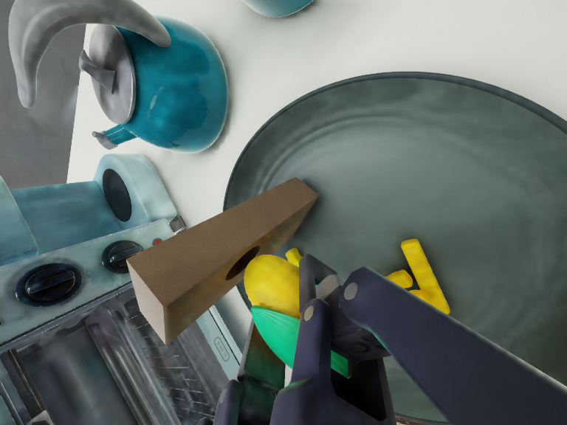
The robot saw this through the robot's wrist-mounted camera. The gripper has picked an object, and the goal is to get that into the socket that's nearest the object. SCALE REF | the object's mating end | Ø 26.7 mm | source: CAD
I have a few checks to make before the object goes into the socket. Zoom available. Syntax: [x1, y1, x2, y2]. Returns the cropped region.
[200, 200, 320, 320]
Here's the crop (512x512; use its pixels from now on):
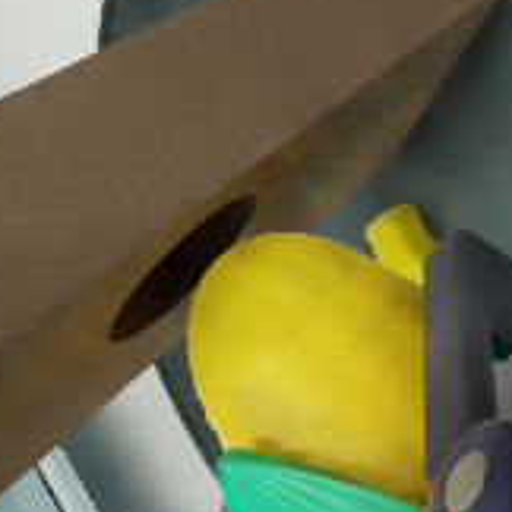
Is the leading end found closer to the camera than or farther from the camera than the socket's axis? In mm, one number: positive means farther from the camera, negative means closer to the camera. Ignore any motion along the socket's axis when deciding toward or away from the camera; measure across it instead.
-2
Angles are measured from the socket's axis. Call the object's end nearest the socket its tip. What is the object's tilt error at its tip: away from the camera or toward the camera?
The tip is off by 3° away from the camera.
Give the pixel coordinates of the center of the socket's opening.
[186, 267]
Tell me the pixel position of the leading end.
[217, 262]
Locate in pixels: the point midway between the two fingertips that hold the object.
[399, 390]
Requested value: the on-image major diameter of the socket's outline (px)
205 px
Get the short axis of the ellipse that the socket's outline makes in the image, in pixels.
44 px
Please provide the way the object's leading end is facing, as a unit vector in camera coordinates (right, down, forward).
[-0.73, -0.61, 0.31]
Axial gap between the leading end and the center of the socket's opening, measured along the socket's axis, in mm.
3 mm
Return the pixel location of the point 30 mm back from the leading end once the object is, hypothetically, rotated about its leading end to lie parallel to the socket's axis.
[378, 421]
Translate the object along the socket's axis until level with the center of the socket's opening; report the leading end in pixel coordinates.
[202, 247]
